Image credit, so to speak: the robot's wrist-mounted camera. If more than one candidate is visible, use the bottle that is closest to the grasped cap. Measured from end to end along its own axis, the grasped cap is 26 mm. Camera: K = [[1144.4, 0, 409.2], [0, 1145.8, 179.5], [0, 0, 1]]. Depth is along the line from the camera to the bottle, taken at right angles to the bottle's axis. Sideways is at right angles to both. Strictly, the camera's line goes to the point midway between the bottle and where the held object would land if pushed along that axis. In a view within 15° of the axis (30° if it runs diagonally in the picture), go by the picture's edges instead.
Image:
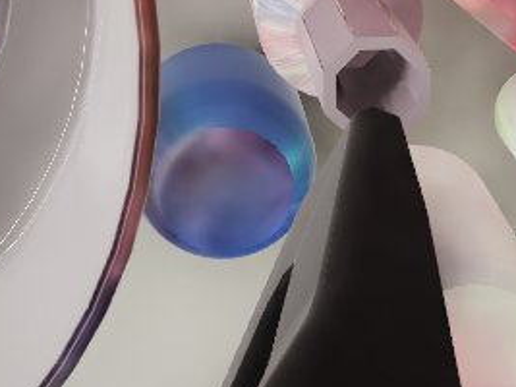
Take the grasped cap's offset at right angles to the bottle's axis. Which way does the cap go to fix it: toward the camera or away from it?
Toward the camera, 6.0 mm.
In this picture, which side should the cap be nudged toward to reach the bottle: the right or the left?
It should be nudged toward the right.
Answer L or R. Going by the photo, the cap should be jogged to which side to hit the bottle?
R
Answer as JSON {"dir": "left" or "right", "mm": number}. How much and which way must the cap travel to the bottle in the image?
{"dir": "right", "mm": 3.2}
